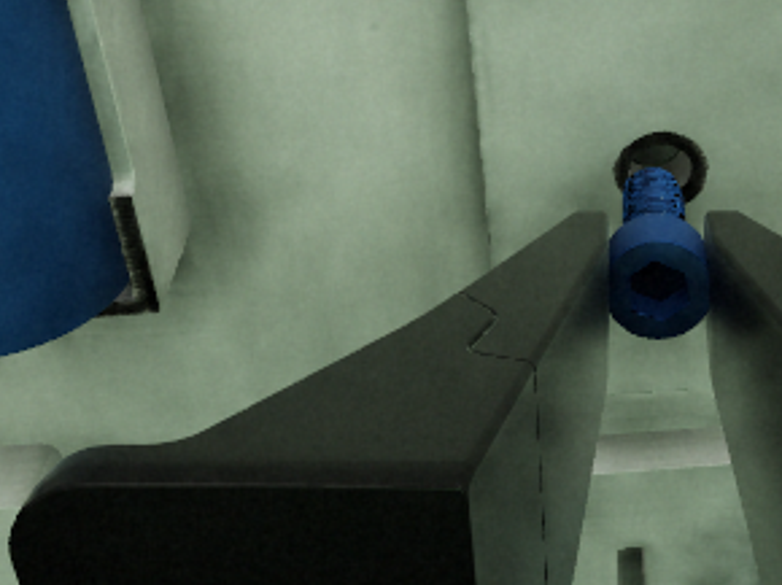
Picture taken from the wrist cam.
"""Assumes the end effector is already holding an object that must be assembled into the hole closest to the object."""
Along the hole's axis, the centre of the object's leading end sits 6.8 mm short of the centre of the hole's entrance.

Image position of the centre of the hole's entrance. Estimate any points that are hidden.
(660, 172)
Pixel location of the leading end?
(652, 195)
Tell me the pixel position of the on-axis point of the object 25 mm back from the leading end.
(657, 280)
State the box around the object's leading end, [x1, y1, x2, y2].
[622, 167, 682, 222]
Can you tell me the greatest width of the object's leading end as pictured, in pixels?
60 px
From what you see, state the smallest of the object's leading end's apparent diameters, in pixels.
55 px
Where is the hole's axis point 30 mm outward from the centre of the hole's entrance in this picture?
(692, 305)
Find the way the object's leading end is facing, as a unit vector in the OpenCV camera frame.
[0.05, -0.33, 0.94]
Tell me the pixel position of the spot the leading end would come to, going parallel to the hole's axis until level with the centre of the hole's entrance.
(646, 169)
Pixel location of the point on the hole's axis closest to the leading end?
(667, 198)
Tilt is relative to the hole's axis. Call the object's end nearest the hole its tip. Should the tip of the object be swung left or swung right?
It should be swung left.
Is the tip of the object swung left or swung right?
It's swung right.
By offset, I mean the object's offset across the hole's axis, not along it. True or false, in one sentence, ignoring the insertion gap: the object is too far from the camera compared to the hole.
False, it is not too far from the camera.
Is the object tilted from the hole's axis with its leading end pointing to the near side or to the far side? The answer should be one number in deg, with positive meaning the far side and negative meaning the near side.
10
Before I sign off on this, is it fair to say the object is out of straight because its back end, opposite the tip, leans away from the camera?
No
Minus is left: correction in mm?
2 mm
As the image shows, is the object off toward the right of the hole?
No
